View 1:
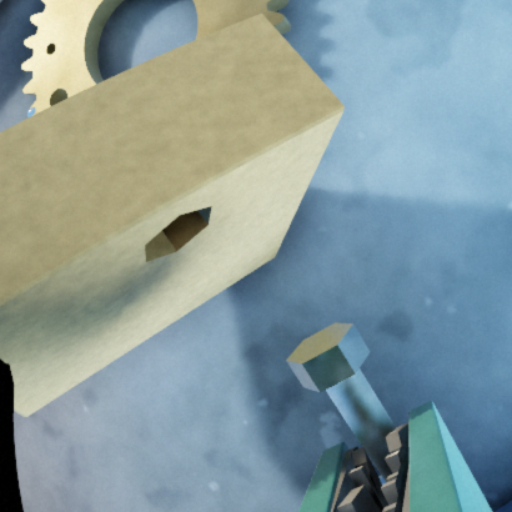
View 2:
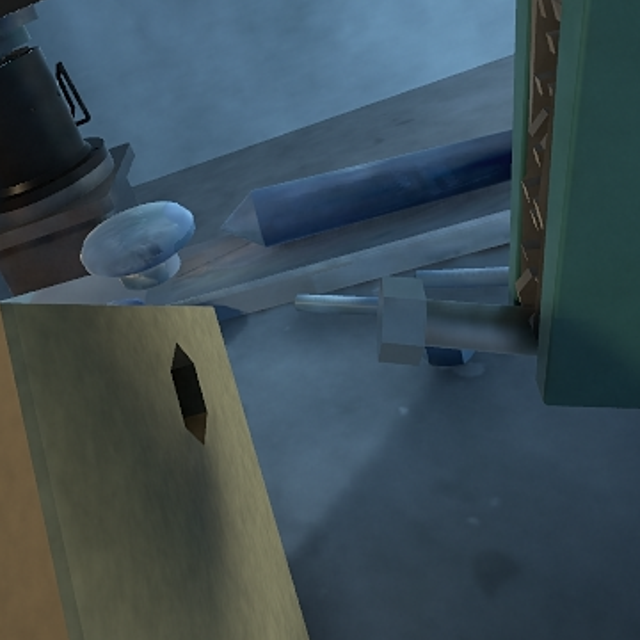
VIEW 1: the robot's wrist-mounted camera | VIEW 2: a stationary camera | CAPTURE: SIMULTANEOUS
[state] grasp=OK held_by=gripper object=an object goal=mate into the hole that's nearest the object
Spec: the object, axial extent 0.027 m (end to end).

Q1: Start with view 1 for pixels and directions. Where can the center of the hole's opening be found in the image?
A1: (178, 234)

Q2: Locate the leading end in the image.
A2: (319, 342)

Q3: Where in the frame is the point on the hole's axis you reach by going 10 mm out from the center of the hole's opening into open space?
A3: (215, 286)

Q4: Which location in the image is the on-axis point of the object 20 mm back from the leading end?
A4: (384, 445)

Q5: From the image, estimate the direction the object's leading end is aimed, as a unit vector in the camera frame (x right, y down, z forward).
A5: [-0.50, -0.85, -0.15]

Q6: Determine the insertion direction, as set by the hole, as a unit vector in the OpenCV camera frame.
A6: [-0.61, -0.77, 0.19]

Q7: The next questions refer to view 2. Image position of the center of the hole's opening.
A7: (190, 392)

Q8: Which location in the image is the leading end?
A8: (379, 318)

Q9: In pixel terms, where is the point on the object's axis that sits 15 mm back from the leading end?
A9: (504, 329)

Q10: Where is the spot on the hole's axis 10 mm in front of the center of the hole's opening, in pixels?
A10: (264, 372)

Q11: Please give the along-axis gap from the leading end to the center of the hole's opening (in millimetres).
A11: 25.7 mm

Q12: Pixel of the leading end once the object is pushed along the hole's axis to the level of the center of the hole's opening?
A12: (197, 369)

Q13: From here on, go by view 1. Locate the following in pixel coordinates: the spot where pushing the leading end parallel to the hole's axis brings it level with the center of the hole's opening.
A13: (216, 206)

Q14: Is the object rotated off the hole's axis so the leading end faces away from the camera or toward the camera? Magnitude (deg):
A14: toward, 21 degrees
